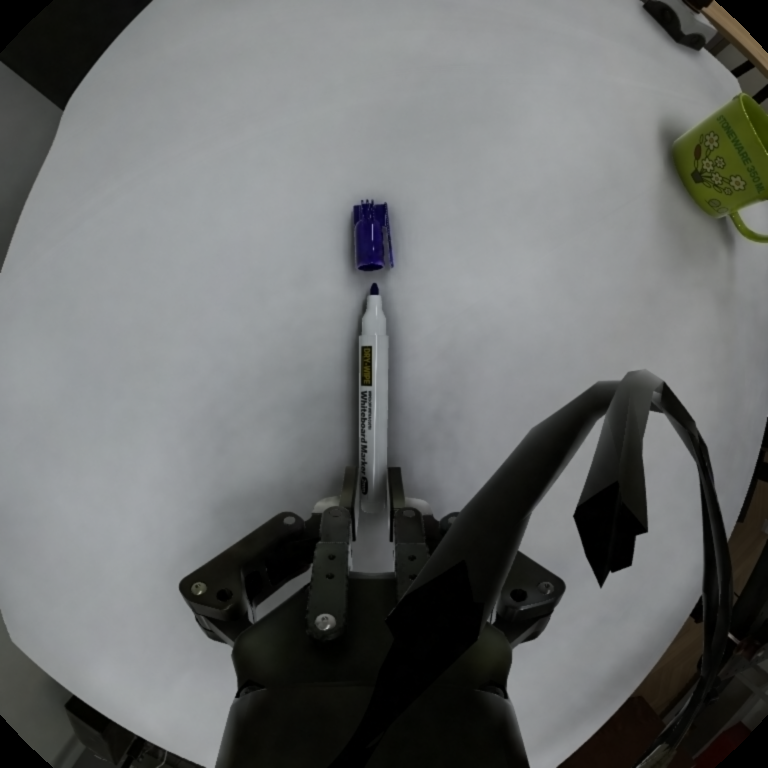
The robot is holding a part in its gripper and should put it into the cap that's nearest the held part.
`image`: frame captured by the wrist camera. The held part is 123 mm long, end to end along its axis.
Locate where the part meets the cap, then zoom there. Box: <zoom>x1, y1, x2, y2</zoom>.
<zoom>310, 250, 410, 350</zoom>
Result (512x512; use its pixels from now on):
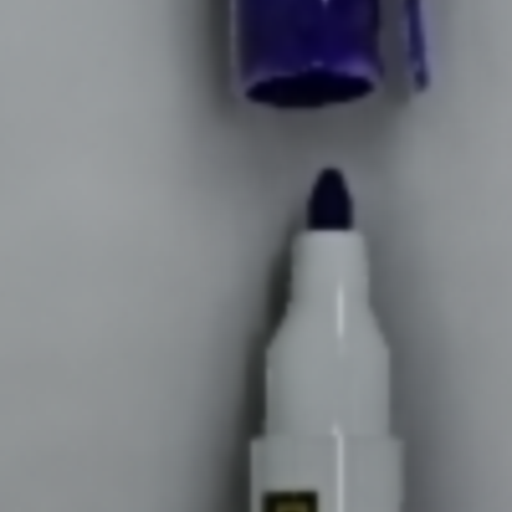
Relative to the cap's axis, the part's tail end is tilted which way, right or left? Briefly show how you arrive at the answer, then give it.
Leading end at (330,167)
30 mm back along its center line: (327,455)
If it were straight, that would be at (346,454)
The difference has a component of 19.0 px left
At about 9.88 px/mm, that's 19.0 / 9.88 = 1.9 mm
Its tail end leans asin(1.9 / 30) = 4° that way, so its leading end points right
Answer: Left
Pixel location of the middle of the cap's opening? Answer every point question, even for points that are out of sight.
(309,89)
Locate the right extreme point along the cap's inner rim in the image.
(373,86)
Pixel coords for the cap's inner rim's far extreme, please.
(310,106)
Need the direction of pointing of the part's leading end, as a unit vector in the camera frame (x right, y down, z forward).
[0.01, -1.00, -0.04]
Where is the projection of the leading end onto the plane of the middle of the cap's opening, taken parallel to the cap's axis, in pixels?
(326,88)
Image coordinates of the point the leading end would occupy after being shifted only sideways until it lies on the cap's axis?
(313,168)
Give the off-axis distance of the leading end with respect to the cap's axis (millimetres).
1.7
